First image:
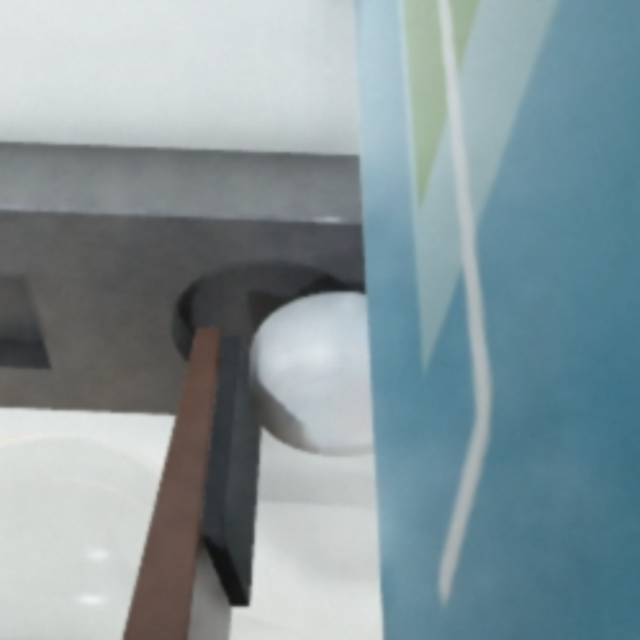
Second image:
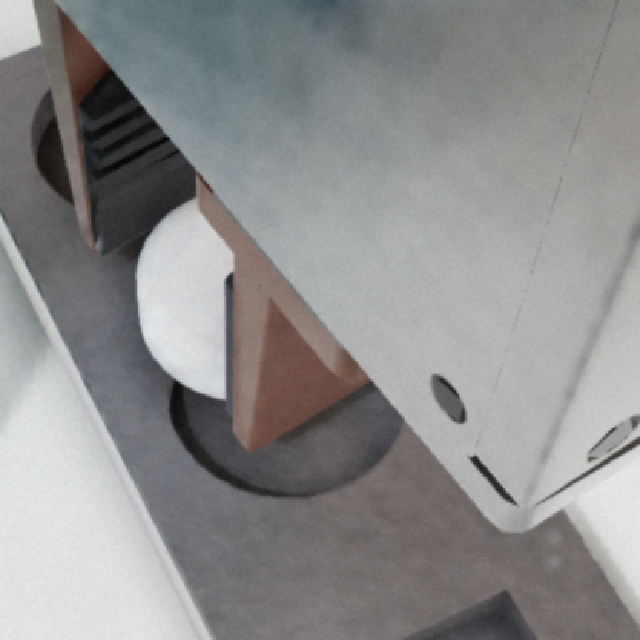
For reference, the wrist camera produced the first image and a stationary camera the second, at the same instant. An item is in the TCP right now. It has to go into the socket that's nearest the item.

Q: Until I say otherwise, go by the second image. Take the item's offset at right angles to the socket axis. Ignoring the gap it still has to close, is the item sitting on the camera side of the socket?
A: No
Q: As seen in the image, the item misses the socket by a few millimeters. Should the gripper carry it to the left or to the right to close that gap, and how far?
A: To the right, 6.6 mm
